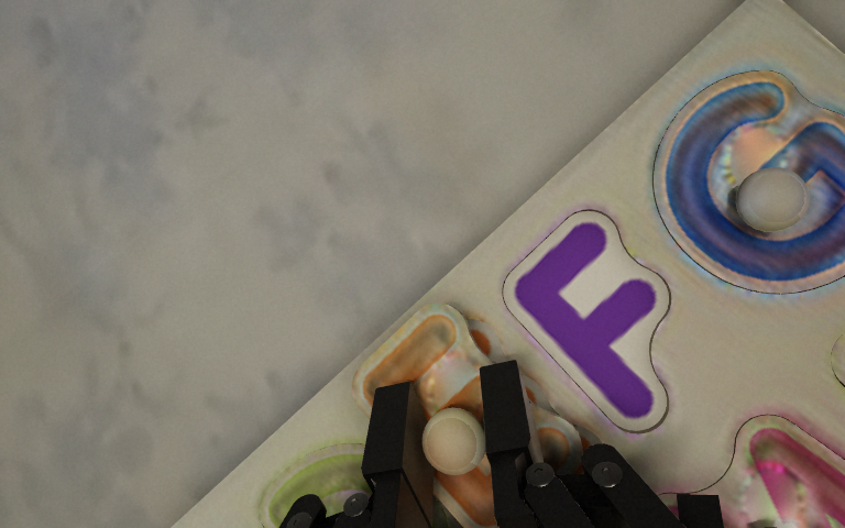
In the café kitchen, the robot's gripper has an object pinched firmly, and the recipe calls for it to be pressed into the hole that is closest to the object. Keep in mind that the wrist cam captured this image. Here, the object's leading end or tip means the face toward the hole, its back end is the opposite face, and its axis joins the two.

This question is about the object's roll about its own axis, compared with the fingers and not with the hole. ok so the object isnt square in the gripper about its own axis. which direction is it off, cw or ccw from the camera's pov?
ccw
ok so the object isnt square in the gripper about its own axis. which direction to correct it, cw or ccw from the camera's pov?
cw
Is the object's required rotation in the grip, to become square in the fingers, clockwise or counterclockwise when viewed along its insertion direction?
Clockwise
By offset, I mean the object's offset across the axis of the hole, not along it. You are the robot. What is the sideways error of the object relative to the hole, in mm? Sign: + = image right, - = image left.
-5.3 mm
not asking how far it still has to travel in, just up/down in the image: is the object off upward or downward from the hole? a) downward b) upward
b
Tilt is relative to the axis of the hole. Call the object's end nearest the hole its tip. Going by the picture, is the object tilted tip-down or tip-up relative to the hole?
tip-down
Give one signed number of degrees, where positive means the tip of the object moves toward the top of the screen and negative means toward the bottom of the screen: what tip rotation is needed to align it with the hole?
3.5
